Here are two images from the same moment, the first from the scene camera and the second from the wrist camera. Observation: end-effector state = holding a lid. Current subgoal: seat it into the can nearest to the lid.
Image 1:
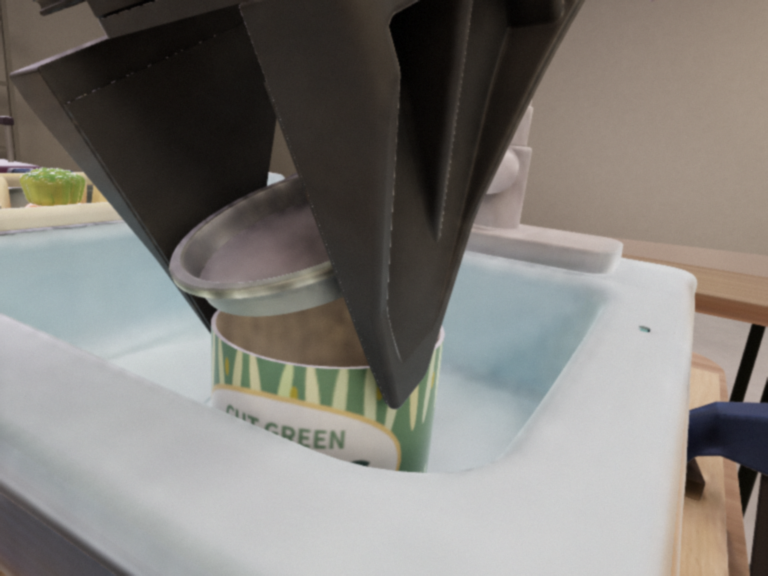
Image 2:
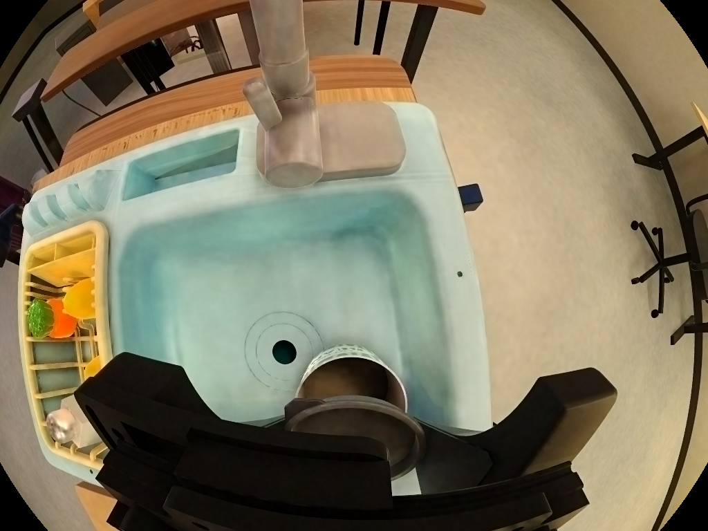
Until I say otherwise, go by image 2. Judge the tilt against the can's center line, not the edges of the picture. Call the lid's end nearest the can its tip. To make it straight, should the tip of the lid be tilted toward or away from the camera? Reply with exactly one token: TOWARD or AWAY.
AWAY

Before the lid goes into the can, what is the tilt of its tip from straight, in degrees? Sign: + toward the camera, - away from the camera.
+23°

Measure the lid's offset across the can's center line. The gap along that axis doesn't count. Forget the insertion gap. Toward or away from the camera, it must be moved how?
Toward the camera

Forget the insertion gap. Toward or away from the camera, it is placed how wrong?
Too far away from the camera

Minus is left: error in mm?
-1.5 mm

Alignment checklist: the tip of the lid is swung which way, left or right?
right
